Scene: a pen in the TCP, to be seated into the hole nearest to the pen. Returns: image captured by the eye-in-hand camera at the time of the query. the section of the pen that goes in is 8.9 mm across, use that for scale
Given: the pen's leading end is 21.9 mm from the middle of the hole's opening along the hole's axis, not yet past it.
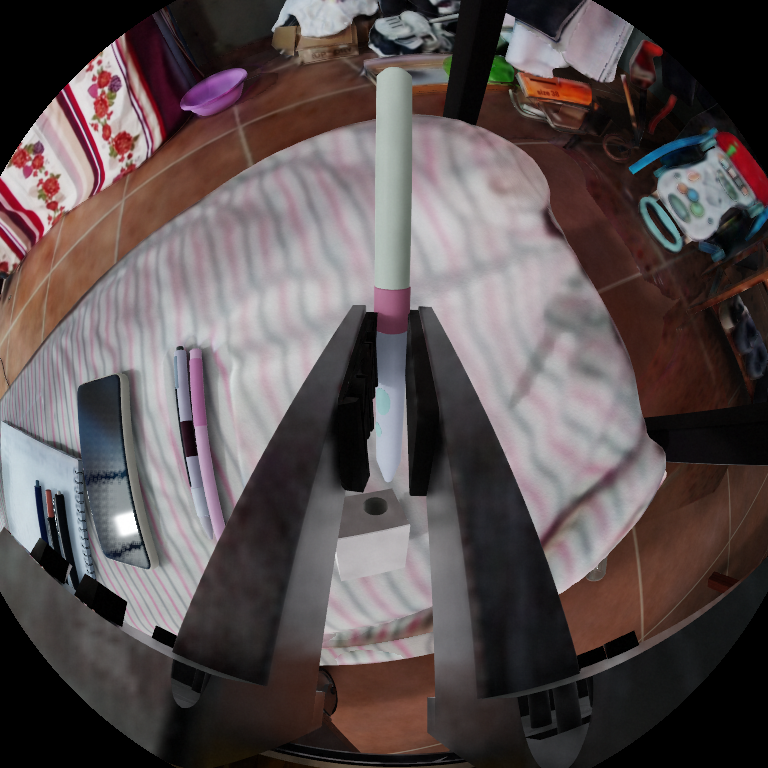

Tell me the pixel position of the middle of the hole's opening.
(375, 506)

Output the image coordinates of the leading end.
(388, 479)

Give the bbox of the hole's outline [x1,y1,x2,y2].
[362, 497, 388, 515]

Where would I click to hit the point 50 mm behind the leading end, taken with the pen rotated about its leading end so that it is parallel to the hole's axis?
(392, 356)

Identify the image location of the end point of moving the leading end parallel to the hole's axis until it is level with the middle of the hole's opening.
(386, 516)

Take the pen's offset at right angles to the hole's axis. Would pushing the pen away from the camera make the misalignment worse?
No

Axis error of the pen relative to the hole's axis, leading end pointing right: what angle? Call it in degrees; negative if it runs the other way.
1

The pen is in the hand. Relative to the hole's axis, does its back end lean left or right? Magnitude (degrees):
left, 1°

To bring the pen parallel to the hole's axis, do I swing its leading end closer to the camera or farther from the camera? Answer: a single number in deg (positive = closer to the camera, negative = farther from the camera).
9

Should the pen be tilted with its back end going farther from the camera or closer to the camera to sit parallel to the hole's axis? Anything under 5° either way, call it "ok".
farther

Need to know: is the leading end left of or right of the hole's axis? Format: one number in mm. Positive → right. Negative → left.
5.1
